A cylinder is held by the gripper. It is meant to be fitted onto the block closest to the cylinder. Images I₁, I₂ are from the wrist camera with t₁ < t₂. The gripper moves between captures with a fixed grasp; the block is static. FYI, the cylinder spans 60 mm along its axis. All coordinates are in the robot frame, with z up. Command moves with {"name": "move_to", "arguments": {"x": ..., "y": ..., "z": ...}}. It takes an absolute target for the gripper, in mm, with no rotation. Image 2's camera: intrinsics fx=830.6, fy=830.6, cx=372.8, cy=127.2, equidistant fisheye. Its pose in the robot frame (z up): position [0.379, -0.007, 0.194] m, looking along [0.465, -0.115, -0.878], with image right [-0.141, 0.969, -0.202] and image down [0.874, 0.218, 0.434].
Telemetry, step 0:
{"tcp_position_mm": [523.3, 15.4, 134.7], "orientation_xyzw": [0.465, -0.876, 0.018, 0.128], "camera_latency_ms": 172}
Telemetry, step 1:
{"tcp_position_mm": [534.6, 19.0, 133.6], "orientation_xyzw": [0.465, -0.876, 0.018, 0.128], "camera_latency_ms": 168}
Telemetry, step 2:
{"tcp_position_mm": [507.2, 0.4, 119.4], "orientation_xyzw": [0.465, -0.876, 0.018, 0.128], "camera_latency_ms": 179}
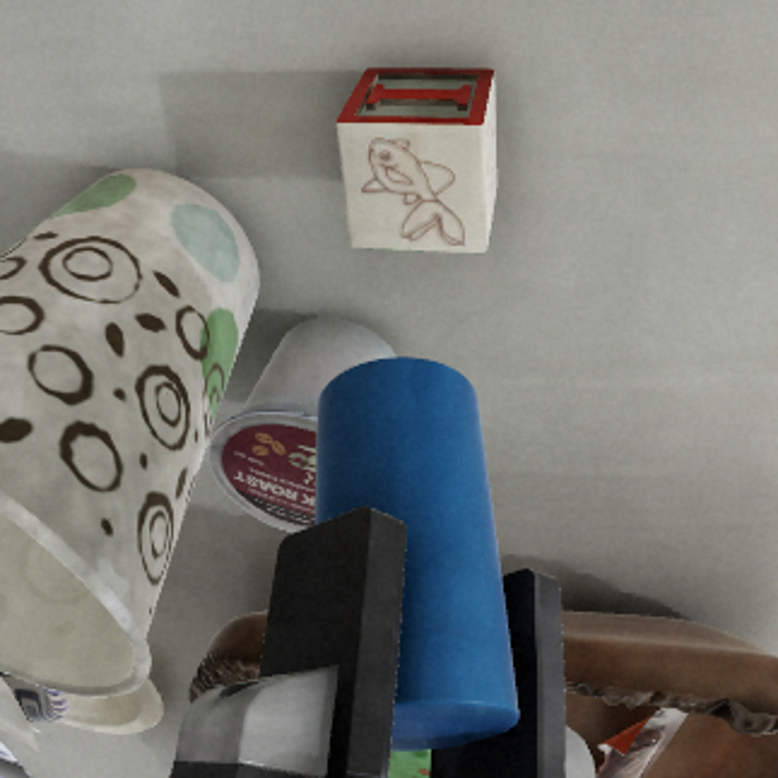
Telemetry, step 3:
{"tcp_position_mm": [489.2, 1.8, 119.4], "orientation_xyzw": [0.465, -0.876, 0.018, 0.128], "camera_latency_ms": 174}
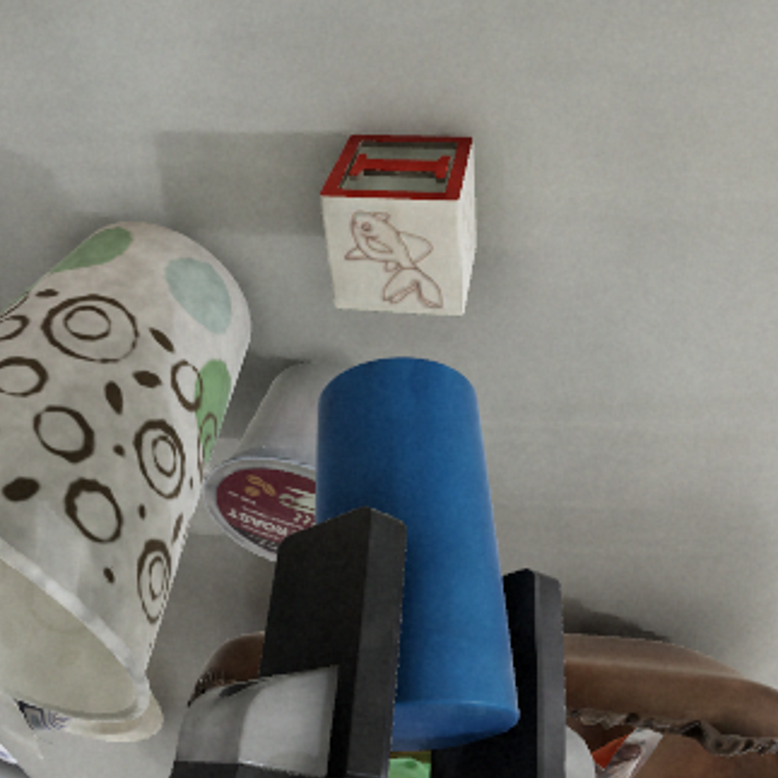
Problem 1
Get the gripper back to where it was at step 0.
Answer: {"name": "move_to", "arguments": {"x": 523.3, "y": 15.4, "z": 134.7}}
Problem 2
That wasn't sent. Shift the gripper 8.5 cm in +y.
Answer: {"name": "move_to", "arguments": {"x": 489.2, "y": 86.8, "z": 119.4}}
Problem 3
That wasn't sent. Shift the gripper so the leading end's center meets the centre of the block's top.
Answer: {"name": "move_to", "arguments": {"x": 485.3, "y": -7.1, "z": 80.6}}
